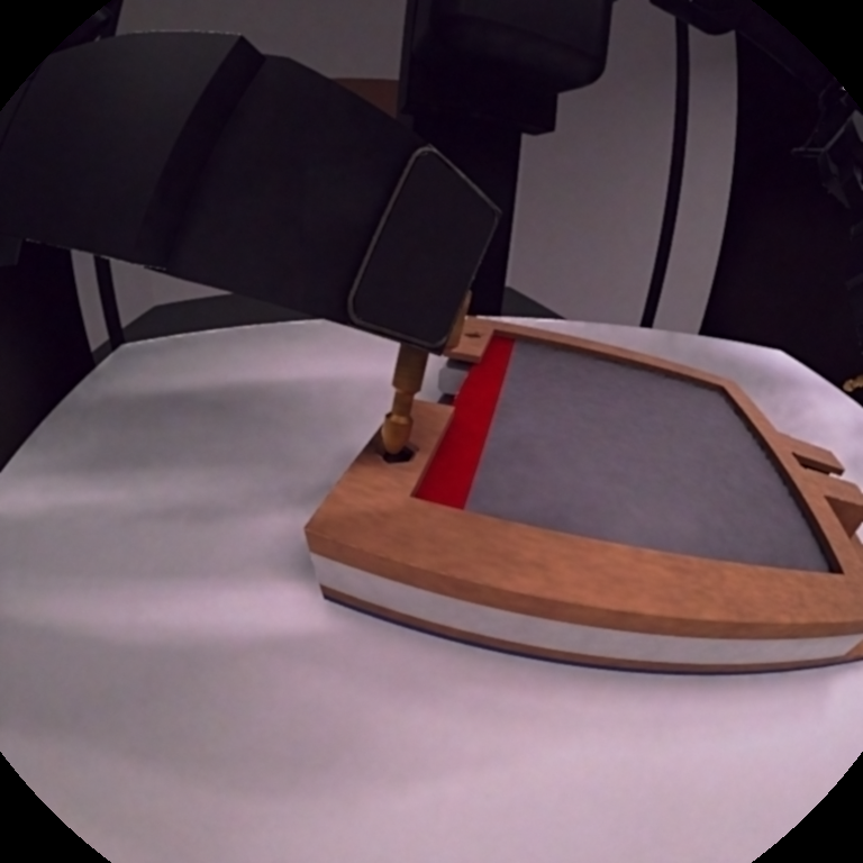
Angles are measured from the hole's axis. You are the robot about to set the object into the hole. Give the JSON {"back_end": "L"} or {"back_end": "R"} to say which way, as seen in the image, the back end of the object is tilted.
{"back_end": "R"}

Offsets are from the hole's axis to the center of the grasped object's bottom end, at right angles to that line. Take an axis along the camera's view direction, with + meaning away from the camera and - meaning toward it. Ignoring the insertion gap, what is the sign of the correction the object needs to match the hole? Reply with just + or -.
+

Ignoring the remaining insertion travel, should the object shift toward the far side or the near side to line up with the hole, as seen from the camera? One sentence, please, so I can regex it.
It should shift toward the far side.

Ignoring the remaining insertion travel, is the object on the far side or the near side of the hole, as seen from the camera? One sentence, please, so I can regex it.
It is on the near side.

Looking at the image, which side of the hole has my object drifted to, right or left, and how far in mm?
Left, 1.1 mm

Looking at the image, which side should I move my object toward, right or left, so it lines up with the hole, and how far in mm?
Right, 1.1 mm

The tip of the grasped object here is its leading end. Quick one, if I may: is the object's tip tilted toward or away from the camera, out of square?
Toward
